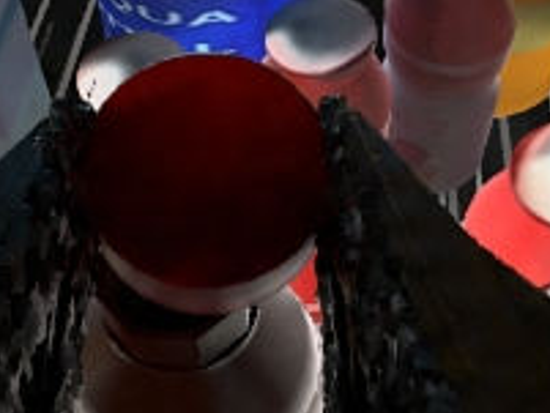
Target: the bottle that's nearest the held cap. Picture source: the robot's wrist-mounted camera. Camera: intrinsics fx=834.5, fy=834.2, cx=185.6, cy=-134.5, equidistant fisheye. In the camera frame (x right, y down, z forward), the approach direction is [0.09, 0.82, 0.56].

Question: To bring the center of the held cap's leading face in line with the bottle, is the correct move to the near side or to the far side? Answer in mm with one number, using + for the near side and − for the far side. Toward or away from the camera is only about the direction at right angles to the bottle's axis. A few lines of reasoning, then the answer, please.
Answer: Leading end at (208, 198), bottle at (171, 270)
Gap along the axis ≈ 24.1 mm
Pushed straight on, it lands at (219, 280)
Its miss has a component of 18.1 px to the near side
Scale that way ≈ 5.58 px/mm
Offset = 18.1 / 5.58 = 3.2 mm
Final answer: -3.2
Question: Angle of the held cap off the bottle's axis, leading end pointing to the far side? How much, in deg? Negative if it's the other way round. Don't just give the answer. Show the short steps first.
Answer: If it were straight, the held cap would be seen about 33° from end-on
It's seen about 14° from end-on
Its top leans 33 - 14 = 19° to the near side, so its leading end points to the far side
Final answer: 19
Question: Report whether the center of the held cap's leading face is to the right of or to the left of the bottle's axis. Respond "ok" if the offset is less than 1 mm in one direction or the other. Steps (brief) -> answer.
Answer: Leading end at (208, 198), bottle at (171, 270)
Gap along the axis ≈ 24.1 mm
Pushed straight on, it lands at (219, 280)
Its miss has a component of 45.6 px right
Scale that way ≈ 6.57 px/mm
Offset = 45.6 / 6.57 = 6.9 mm
Final answer: right
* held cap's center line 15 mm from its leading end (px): (206, 165)
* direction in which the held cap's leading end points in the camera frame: [0.04, 0.61, 0.79]
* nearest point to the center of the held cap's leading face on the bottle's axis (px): (152, 187)
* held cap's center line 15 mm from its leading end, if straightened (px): (199, 129)
